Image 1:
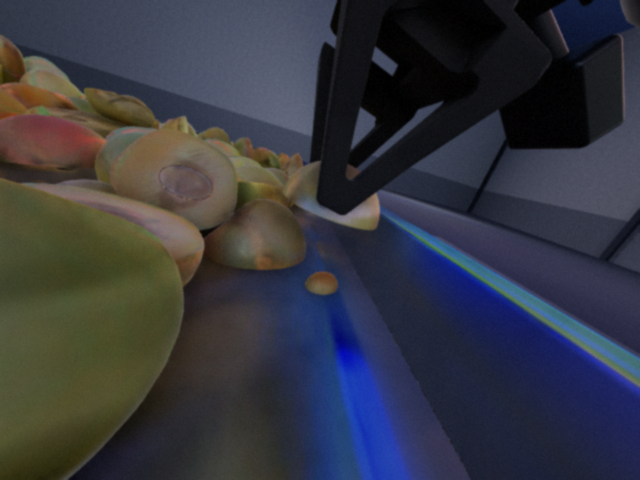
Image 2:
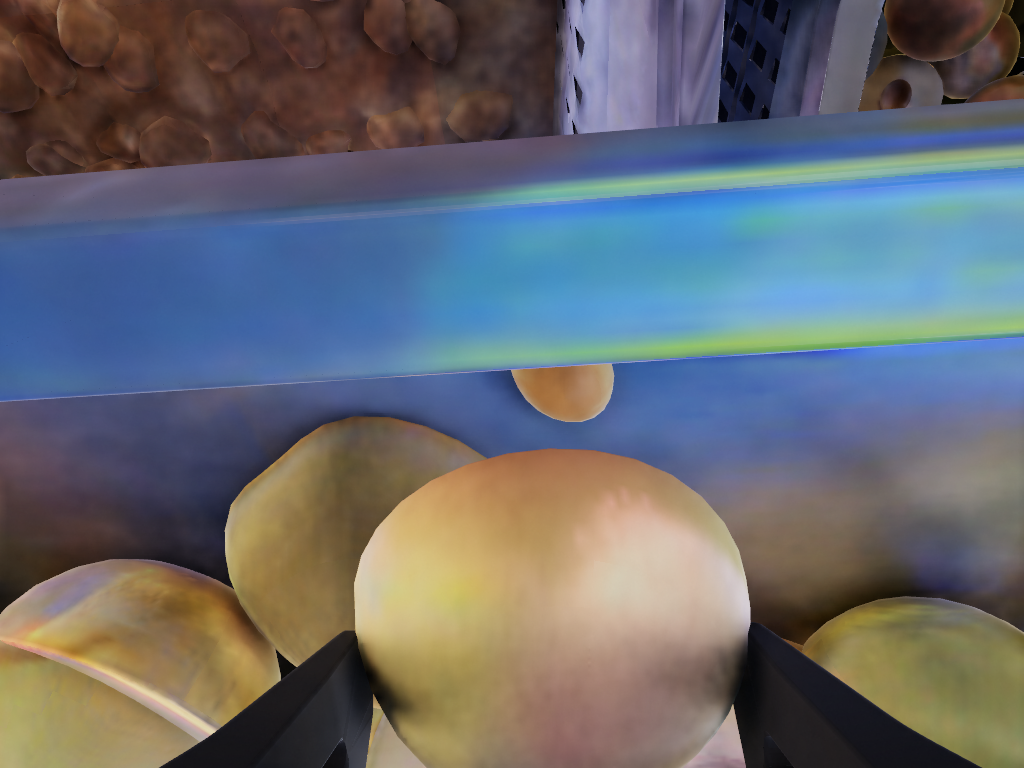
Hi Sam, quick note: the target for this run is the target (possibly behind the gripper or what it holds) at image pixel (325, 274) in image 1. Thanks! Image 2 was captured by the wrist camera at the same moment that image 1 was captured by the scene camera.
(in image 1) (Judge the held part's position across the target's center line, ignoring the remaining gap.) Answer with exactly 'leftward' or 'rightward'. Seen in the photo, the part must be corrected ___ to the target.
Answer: rightward

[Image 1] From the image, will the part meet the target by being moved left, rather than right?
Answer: No

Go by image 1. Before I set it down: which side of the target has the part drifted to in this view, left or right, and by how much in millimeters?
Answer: Left, 9.0 millimeters

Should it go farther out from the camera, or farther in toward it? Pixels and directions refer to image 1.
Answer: Farther in toward the camera, 1.8 mm.

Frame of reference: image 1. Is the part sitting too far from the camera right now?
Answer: Yes

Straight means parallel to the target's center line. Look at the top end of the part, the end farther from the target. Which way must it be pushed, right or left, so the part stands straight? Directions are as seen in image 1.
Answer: Left

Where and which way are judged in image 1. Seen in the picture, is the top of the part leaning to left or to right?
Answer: right
